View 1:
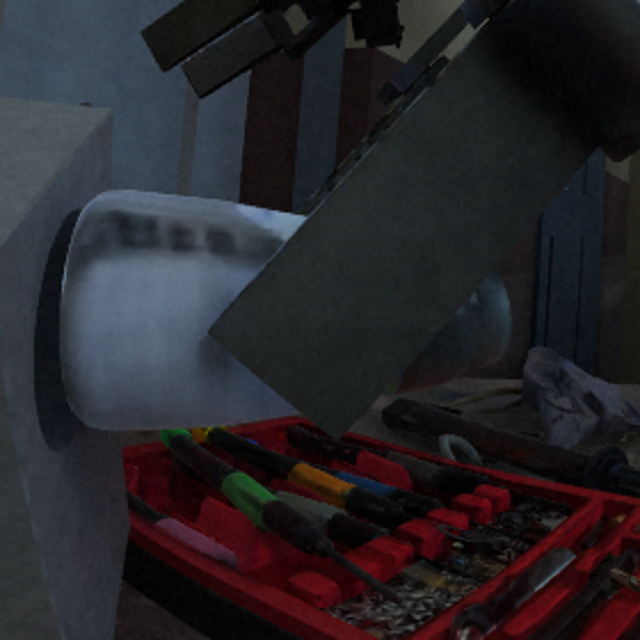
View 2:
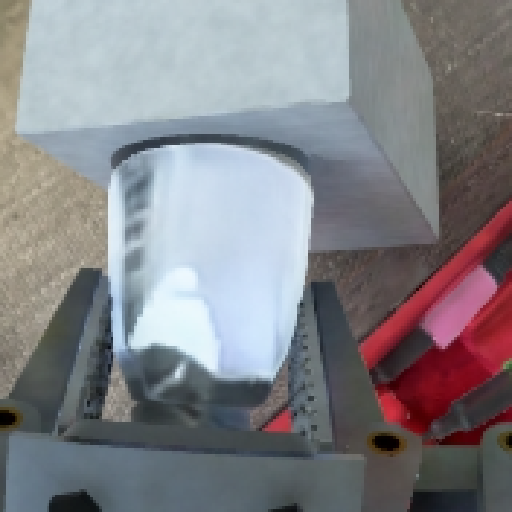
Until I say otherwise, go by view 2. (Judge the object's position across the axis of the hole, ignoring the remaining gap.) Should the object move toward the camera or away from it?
away
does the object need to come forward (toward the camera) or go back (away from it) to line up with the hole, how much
back, 4.4 mm
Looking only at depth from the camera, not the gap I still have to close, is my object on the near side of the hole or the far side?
It's on the near side.
